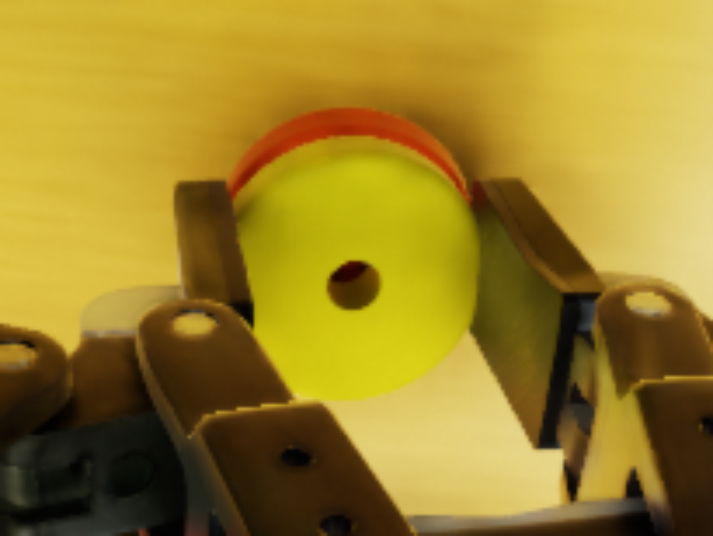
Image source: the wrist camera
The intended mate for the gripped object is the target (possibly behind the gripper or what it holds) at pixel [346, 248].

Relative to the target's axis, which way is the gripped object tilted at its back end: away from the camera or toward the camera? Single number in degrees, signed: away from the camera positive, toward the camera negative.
-7
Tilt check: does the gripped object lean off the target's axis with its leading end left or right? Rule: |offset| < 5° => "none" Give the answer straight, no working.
left
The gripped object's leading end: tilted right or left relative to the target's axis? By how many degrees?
8° left
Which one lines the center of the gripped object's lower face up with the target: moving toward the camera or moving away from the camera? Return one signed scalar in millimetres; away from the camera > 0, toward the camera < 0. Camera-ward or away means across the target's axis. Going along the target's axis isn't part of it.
0.2
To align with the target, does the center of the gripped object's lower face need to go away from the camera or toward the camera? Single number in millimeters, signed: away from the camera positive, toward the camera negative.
0.2
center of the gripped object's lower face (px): (343, 259)
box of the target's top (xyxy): [217, 131, 473, 353]
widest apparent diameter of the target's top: 257 px
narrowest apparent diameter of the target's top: 220 px
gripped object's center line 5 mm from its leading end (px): (349, 273)
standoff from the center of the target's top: 3.3 mm
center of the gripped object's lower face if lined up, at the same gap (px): (347, 259)
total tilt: 10°
